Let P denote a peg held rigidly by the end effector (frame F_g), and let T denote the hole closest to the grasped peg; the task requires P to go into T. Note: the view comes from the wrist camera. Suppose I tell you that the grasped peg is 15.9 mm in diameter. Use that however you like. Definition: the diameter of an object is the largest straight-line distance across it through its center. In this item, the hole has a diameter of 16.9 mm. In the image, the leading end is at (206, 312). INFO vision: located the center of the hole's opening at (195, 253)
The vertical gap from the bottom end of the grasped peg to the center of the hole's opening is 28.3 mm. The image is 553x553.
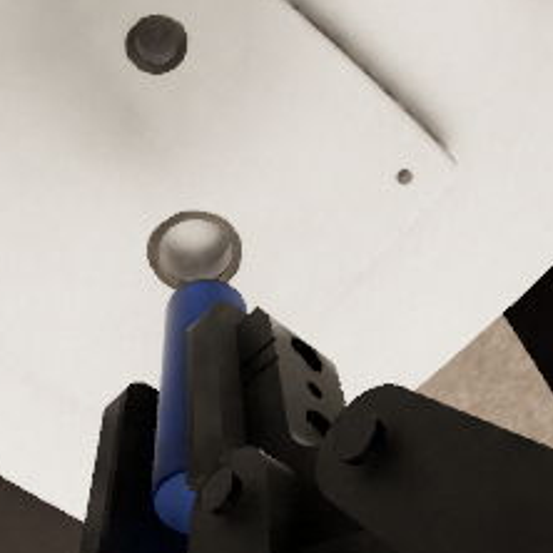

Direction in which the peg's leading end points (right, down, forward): [0.05, -0.44, 0.90]
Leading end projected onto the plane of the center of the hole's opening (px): (202, 244)
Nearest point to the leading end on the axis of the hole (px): (197, 322)

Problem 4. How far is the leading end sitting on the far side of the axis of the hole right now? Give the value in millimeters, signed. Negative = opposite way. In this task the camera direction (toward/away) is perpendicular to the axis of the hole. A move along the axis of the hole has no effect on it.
-2.3
